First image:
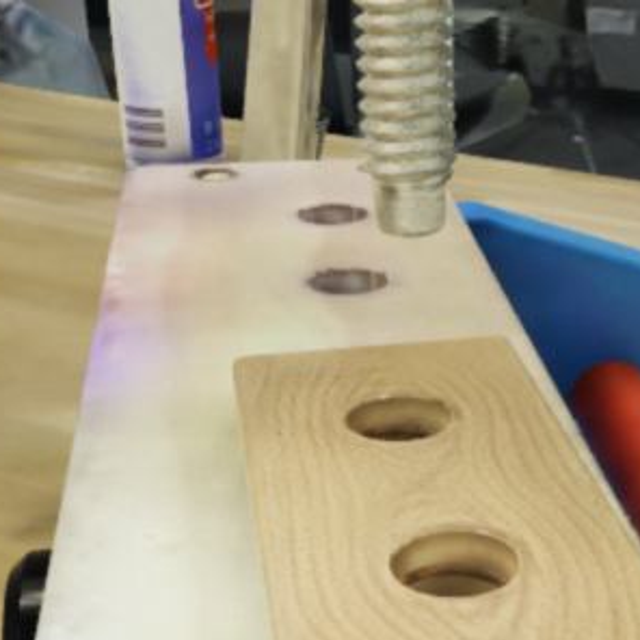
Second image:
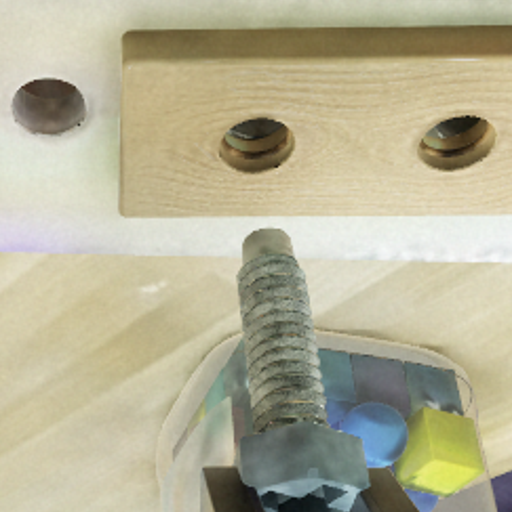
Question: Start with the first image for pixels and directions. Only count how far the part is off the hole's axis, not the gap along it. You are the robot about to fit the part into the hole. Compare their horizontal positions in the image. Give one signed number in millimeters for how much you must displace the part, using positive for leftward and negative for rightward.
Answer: +2.1 mm

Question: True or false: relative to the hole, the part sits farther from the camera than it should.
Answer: True

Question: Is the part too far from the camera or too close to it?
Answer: Too far from the camera, by 1.0 mm.
